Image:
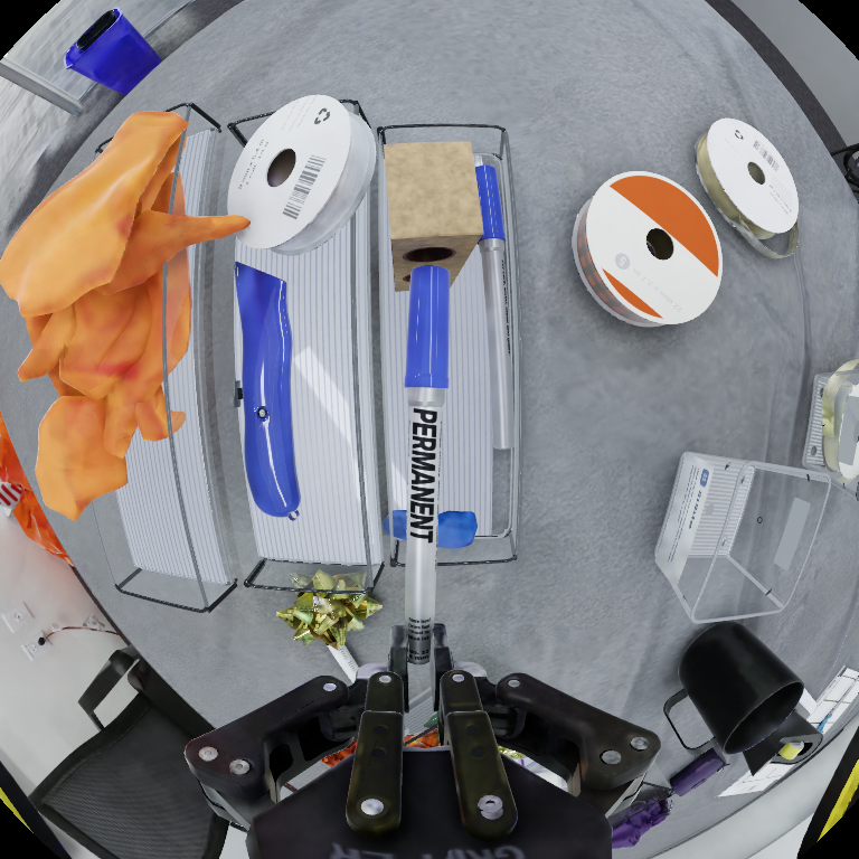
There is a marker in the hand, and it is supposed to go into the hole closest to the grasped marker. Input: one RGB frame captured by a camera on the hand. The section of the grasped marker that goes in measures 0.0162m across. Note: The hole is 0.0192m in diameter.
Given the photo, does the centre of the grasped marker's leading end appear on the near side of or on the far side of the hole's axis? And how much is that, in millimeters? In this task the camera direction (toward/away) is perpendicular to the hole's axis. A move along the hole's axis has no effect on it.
0.1 mm to the near side
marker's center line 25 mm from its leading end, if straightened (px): [435, 332]
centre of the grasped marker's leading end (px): [430, 271]
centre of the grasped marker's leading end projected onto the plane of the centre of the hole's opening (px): [428, 255]
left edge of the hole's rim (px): [405, 257]
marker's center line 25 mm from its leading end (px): [428, 331]
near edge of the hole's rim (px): [428, 248]
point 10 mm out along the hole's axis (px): [431, 278]
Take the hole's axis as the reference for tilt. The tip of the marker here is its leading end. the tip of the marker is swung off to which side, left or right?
right
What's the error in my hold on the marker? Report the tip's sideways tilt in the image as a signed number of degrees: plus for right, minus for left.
6.7°
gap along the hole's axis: 7.2 mm
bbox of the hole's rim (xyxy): [405, 247, 453, 261]
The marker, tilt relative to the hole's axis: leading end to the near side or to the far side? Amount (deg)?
6.4 deg to the far side
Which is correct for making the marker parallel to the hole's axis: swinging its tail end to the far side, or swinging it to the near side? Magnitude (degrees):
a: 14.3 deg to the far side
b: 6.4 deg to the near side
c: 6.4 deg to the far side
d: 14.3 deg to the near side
c
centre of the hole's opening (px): [429, 255]
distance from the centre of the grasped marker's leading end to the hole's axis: 0.3 mm
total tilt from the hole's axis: 9.3 deg
